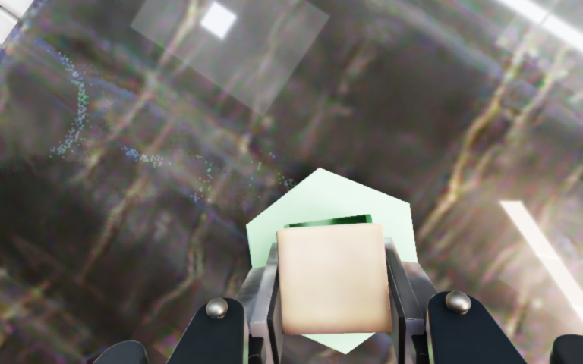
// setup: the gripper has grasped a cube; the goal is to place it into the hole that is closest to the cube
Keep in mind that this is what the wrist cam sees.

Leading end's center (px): (332, 264)
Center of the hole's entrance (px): (332, 261)
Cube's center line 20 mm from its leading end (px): (332, 272)
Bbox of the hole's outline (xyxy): [283, 213, 383, 308]
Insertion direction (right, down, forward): [0.09, -0.03, 1.00]
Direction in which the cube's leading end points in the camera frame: [0.12, 0.11, 0.99]
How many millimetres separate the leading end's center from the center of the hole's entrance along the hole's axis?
Can't tell exactly when looking along the axis: roughly 0 to 6 mm. A look from the side would settle it.
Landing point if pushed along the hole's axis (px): (332, 262)
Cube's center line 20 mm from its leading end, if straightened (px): (334, 281)
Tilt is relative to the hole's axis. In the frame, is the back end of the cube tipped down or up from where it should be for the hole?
up
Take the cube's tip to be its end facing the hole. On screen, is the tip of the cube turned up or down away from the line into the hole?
down
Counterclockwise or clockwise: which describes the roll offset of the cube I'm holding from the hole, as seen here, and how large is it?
Clockwise, 4°.
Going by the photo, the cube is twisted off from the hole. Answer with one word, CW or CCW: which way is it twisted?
CW
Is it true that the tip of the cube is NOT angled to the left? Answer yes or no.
yes
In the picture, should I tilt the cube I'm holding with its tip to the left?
Yes
